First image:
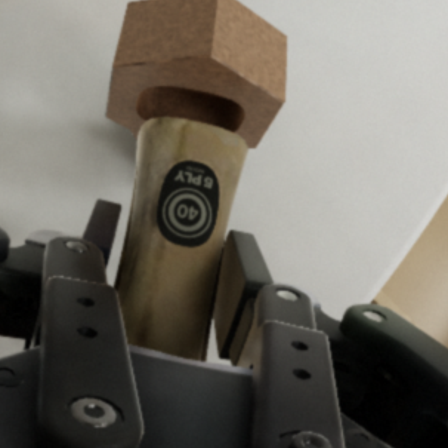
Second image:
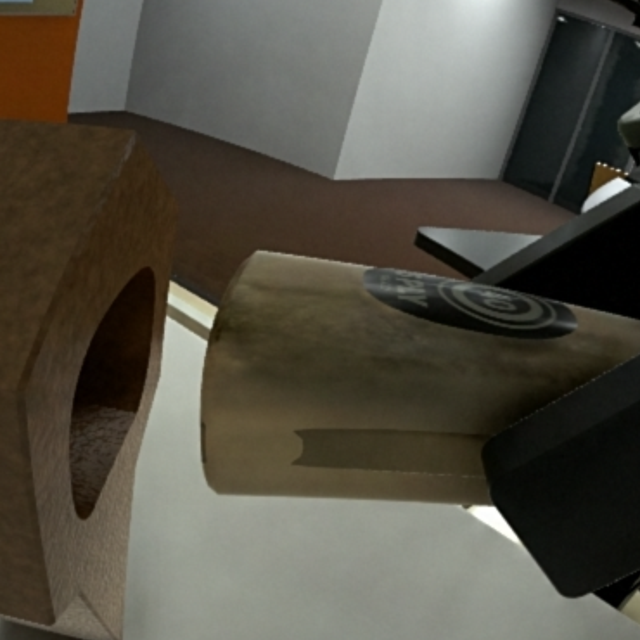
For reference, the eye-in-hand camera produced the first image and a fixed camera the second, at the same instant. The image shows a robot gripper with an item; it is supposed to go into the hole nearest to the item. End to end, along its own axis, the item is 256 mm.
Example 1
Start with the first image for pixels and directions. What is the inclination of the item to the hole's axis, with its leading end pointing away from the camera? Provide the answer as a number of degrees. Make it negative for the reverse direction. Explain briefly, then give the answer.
If it were straight, the item would be seen about 62° from end-on
It's seen about 54° from end-on
Its rear end leans 62 - 54 = 8° closer to the camera, so its leading end points farther from the camera
Answer: 8
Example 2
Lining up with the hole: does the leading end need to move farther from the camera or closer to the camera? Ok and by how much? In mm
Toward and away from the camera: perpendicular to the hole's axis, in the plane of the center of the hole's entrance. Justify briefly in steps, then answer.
The first image: leading end at (193, 141), hole at (190, 111)
The second image: leading end at (226, 359), hole at (117, 380)
Let g be the gap along the axis, d the offset away from the first image's camera, and s the offset to the right in the first image
s ≈ 2.5 mm
In the first image it looks 9.1 mm out along the axis: 0.85 g + 0.52 d = 9.1
In the second image it looks -5.2 mm across the axis (down is positive): 0.75 d - 0.66 s = -5.2
Solving: g = 13.6 mm, d = -4.7 mm
Answer: Farther, 4.7 mm
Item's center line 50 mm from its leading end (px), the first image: (161, 291)
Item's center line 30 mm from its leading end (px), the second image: (464, 389)
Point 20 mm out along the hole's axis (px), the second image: (269, 409)
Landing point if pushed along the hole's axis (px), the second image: (123, 340)
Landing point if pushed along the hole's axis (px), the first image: (198, 105)
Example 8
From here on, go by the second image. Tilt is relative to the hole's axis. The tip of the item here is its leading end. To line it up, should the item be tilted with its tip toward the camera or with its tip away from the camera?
Tilt it 7° with its tip toward the camera.
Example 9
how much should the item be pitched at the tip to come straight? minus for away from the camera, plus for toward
+7°
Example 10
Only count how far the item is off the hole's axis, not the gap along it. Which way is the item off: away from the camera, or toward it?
toward
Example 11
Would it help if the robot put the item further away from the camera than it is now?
Yes
